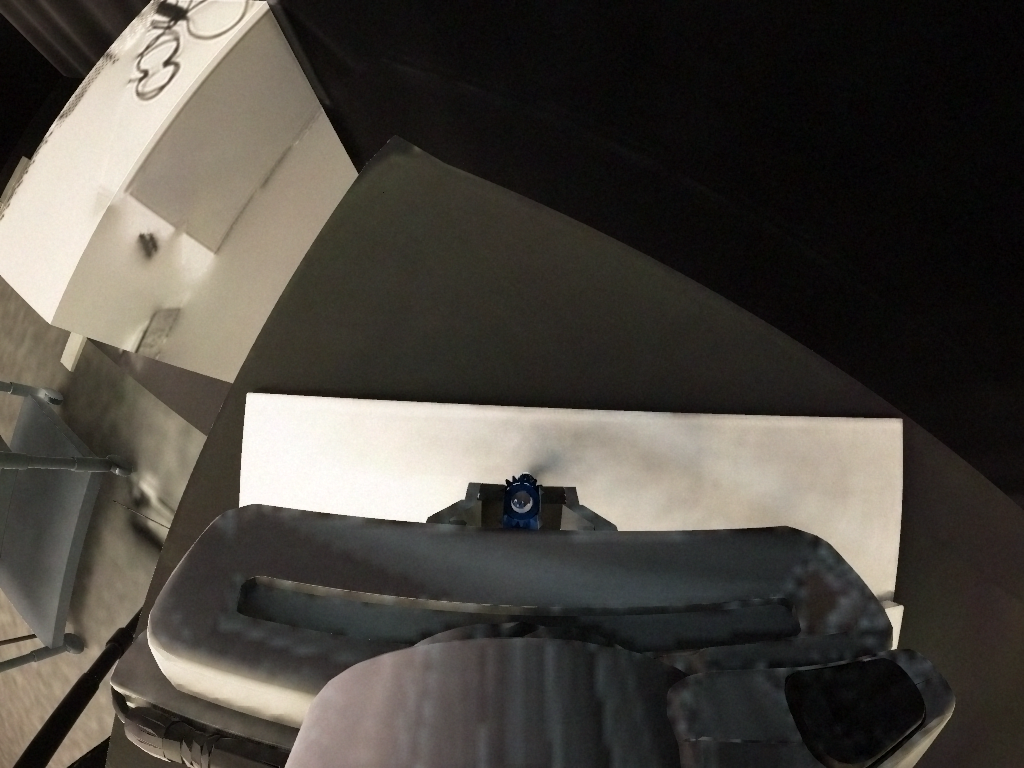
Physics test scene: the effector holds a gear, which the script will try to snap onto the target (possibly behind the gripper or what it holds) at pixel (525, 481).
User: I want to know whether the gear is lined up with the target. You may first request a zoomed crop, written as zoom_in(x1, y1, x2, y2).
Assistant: zoom_in(480, 440, 580, 540)
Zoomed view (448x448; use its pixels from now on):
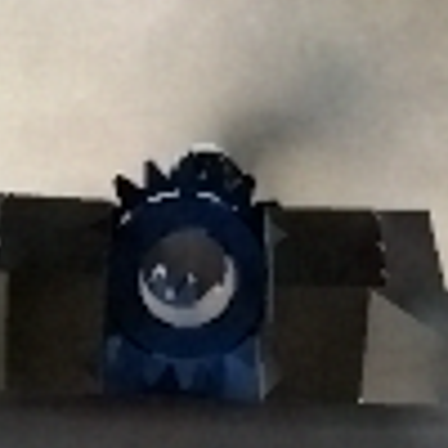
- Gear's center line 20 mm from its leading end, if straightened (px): (184, 284)
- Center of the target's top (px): (205, 187)
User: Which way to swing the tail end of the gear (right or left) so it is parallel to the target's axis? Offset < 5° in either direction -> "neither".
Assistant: neither
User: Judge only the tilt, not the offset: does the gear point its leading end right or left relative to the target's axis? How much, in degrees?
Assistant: Left, 1°
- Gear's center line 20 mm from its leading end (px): (186, 278)
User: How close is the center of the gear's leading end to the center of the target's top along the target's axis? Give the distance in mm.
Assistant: Unclear from nearly end-on: about 0 to 15 mm. A look from the side would settle it.
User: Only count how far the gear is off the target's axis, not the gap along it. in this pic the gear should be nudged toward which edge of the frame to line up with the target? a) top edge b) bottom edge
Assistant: a
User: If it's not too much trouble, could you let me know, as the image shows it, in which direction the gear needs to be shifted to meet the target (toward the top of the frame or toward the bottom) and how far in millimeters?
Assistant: Toward the top of the frame, 7.5 mm
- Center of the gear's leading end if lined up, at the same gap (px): (205, 188)
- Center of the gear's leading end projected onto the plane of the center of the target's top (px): (183, 263)
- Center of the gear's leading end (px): (183, 265)
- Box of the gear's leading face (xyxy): [72, 155, 295, 375]
